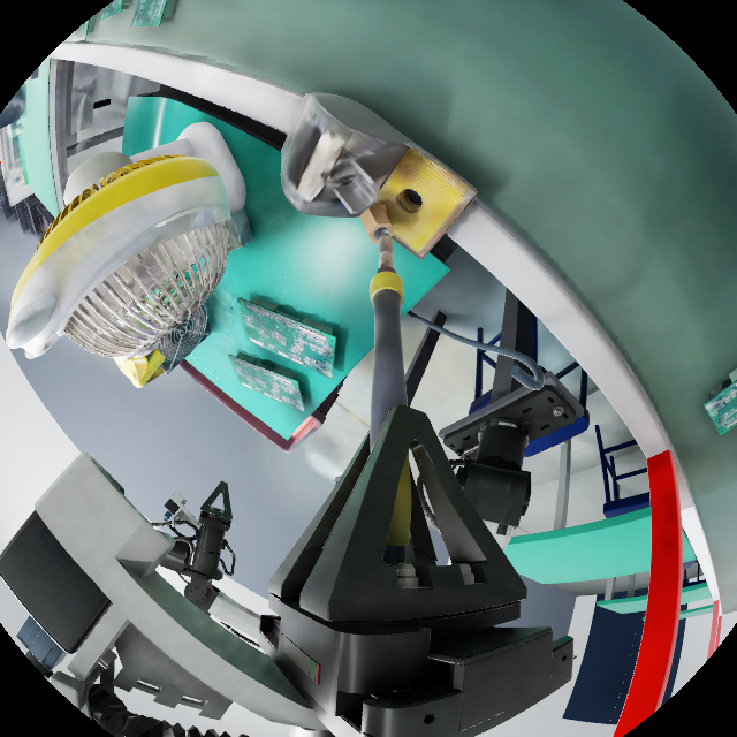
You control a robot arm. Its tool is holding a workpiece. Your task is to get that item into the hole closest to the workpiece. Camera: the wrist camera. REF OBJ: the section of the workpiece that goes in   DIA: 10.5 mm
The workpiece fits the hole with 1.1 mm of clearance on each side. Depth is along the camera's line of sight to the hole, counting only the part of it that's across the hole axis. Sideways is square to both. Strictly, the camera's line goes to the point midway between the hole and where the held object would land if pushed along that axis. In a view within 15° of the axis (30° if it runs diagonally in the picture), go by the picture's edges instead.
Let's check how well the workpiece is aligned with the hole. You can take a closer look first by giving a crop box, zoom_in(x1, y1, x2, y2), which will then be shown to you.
zoom_in(340, 160, 460, 280)
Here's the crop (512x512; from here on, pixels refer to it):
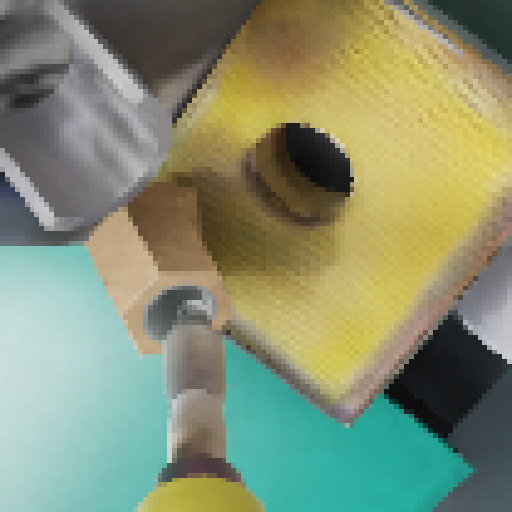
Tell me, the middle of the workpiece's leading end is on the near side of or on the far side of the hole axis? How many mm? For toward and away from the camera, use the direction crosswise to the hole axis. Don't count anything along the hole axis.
1.5 mm to the near side
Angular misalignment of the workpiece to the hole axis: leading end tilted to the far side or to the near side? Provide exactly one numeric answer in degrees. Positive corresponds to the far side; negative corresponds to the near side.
17
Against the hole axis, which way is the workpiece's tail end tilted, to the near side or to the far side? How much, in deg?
17° to the near side
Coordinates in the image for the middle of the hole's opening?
(179, 314)
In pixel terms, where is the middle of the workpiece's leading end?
(193, 305)
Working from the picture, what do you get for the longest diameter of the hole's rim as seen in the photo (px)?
69
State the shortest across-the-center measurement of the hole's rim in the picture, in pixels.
50
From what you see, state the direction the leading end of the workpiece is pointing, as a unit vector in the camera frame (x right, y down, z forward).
[0.03, -0.80, 0.61]
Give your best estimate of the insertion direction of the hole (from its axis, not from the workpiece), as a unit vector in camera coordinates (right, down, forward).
[-0.28, -0.86, 0.42]
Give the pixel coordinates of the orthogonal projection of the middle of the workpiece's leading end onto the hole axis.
(181, 318)
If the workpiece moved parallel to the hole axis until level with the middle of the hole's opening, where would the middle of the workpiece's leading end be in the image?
(191, 301)
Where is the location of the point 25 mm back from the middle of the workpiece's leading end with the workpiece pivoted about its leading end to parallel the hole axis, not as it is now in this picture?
(240, 392)
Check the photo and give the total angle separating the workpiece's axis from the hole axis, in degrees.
21
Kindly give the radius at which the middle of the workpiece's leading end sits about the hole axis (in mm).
3.3
